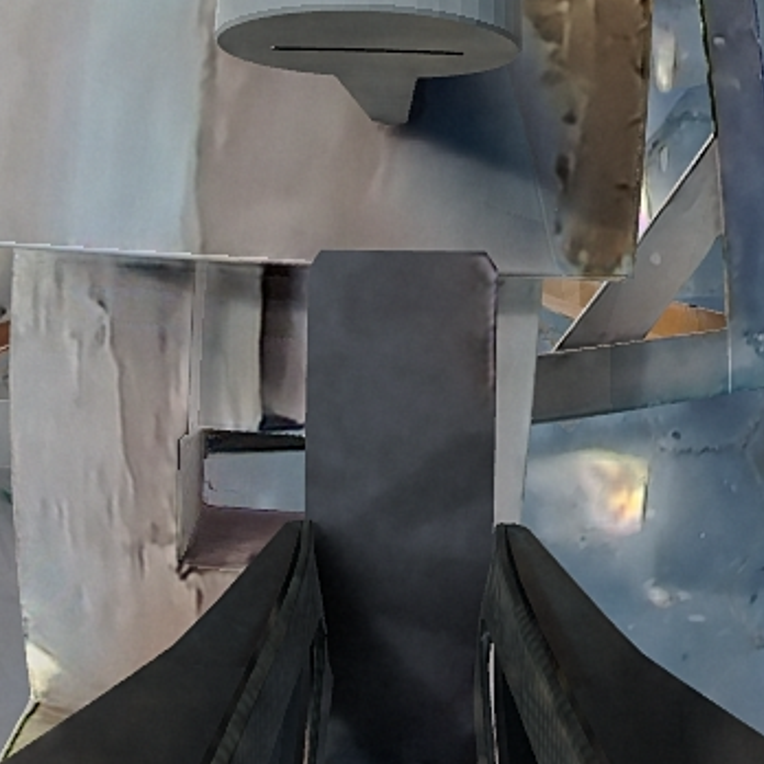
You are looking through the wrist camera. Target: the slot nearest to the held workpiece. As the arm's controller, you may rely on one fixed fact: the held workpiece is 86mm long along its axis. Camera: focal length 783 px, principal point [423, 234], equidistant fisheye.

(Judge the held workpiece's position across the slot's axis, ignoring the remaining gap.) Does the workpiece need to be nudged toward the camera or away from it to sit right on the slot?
Away from it
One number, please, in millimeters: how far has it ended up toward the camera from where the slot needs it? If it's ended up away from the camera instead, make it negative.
+5.0 mm
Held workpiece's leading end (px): [403, 249]
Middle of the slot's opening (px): [367, 50]
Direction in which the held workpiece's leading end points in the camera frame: [0.02, -1.00, -0.01]
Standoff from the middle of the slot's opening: 24.8 mm
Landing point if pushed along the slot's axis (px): [411, 42]
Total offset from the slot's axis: 7.3 mm
